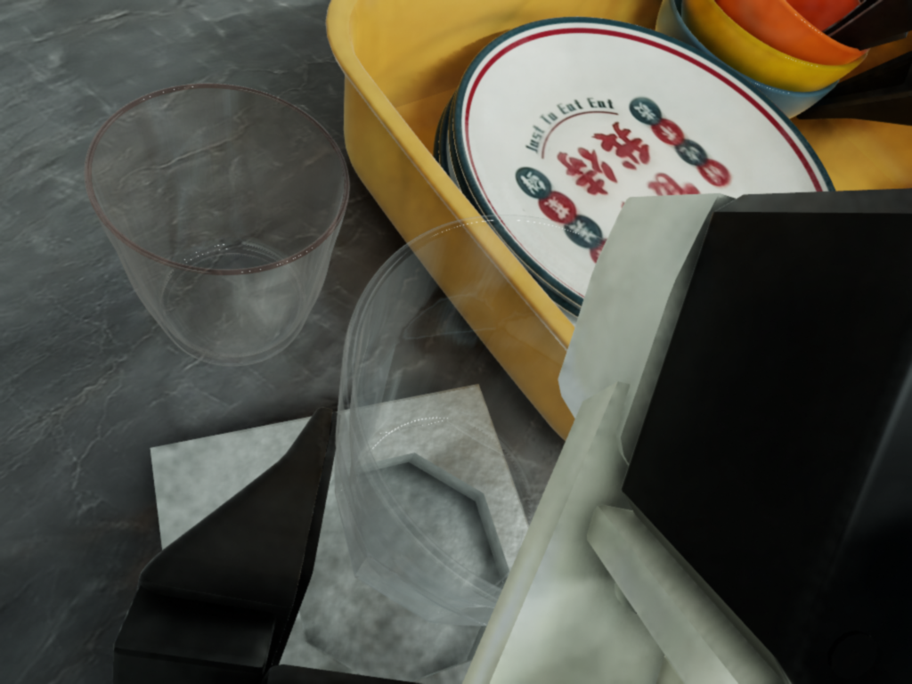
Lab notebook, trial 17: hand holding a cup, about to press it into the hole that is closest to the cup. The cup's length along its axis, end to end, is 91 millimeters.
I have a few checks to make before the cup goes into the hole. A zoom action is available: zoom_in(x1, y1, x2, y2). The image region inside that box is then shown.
zoom_in(270, 254, 700, 684)
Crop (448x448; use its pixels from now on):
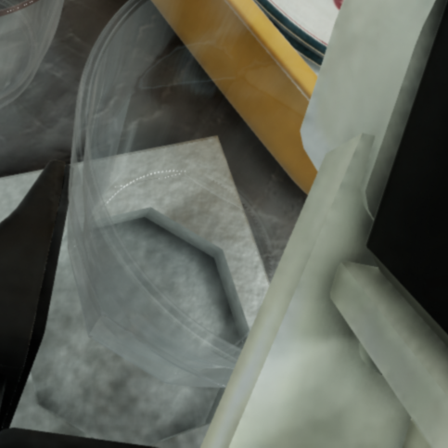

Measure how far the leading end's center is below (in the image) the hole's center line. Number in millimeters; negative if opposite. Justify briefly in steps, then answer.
Leading end at [173, 268], hole at [138, 319]
Gap along the axis ≈ 10.4 mm
Pushed straight in, it lands at [165, 277]
Its miss has a component of 44.4 px up in the image
Scale that way ≈ 3.39 px/mm
Offset = 44.4 / 3.39 = 13.1 mm
=> -13.1

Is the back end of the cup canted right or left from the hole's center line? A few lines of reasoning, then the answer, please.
Leading end at [173, 268]
50 mm back along its center line: [230, 211]
If it were straight, that would be at [223, 214]
The difference has a component of 7.1 px right
At about 4.13 px/mm, that's 7.1 / 4.13 = 1.7 mm
Its back end leans asin(1.7 / 50) = 2° that way, so its leading end points left
=> Right

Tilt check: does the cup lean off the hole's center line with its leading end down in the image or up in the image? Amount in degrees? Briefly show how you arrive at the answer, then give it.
Leading end at [173, 268]
50 mm back along its center line: [230, 211]
If it were straight, that would be at [223, 214]
The difference has a component of 3.6 px up in the image
At about 4.14 px/mm, that's 3.6 / 4.14 = 0.9 mm
Its back end leans asin(0.9 / 50) = 1° that way, so its leading end points down in the image
=> Down, 1 degree

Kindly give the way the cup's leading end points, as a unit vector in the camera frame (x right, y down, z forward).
[-0.29, 0.49, 0.82]

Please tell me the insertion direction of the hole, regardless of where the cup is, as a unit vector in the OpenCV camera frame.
[-0.26, 0.48, 0.84]
